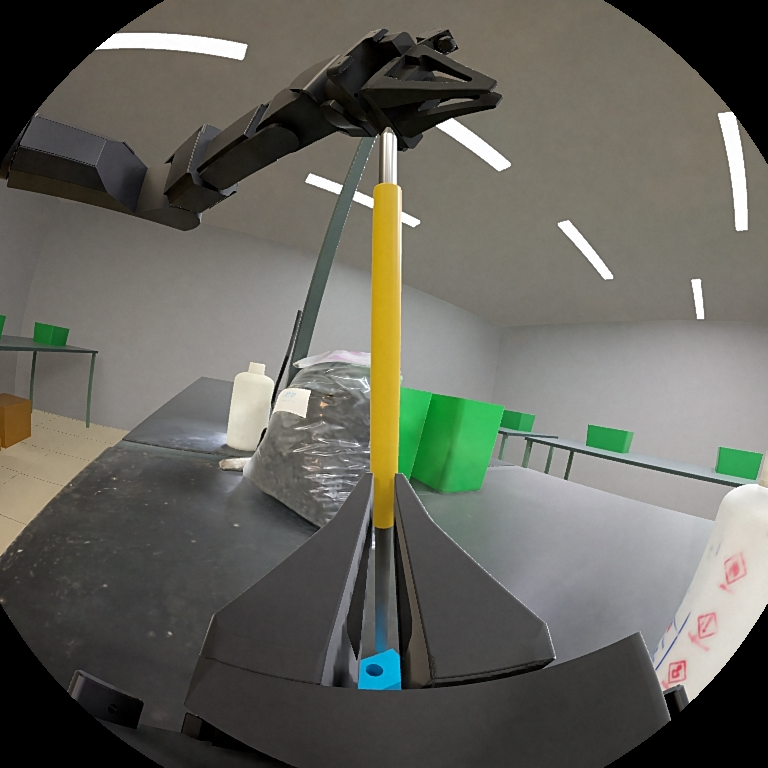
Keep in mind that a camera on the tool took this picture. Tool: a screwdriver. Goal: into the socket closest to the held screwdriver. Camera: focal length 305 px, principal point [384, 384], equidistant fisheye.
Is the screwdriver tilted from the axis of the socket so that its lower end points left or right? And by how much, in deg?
8° right
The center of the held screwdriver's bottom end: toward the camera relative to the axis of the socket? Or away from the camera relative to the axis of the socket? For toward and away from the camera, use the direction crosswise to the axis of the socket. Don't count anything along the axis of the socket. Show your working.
Lower end at [381, 648], socket at [374, 670]
Gap along the axis ≈ 20.6 mm
Pushed straight in, it lands at [375, 668]
Its miss has a component of 1.9 px away from the camera
Scale that way ≈ 1.17 px/mm
Offset = 1.9 / 1.17 = 1.6 mm
So: away
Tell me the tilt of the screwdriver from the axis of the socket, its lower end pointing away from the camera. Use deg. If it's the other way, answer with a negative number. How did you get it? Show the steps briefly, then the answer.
Lower end at [381, 648]
50 mm back along its center line: [382, 594]
If it were straight, that would be at [399, 586]
The difference has a component of 10.5 px toward the camera
At about 1.19 px/mm, that's 10.5 / 1.19 = 8.8 mm
Its rear end leans asin(8.8 / 50) = 10° that way, so its lower end points away from the camera
So: +10
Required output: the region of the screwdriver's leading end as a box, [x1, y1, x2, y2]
[375, 644, 387, 653]
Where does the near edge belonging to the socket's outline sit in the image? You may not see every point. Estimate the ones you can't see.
[372, 676]
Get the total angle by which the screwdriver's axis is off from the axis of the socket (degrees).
13
